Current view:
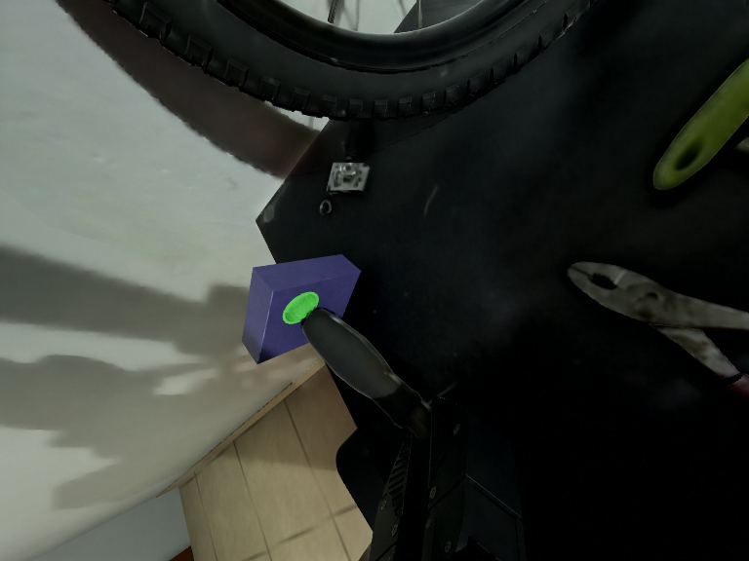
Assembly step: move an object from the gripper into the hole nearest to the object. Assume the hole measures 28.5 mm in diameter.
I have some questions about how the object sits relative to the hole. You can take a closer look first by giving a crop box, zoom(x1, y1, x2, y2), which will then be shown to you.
zoom(250, 260, 400, 410)
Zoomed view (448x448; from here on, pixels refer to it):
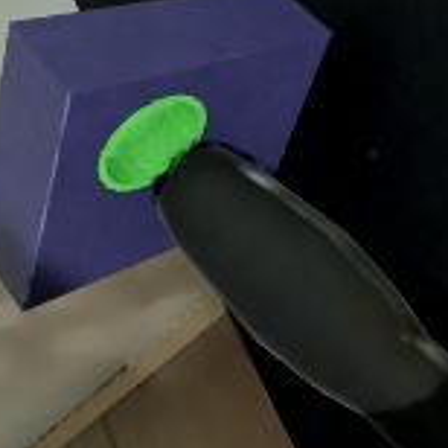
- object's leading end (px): (185, 172)
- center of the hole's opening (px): (154, 143)
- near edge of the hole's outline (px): (133, 120)
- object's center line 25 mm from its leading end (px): (242, 231)
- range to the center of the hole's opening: 22.6 cm
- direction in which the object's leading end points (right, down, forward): [-0.71, -0.55, 0.44]
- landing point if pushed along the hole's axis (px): (171, 156)
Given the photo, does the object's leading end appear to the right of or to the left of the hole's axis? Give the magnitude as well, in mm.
1.1 mm right
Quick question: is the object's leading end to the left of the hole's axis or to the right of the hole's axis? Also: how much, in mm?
1.1 mm right
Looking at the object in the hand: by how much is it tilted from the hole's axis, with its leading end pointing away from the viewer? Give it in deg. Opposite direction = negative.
0
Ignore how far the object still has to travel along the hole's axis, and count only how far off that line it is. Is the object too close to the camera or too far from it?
Too far
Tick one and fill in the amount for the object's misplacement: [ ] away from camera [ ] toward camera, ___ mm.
Away from camera, 10.4 mm
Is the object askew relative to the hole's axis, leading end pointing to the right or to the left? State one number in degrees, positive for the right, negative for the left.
-3
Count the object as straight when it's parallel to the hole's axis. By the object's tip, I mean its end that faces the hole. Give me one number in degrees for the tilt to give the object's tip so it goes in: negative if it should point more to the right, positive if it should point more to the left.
-3°
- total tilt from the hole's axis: 3°
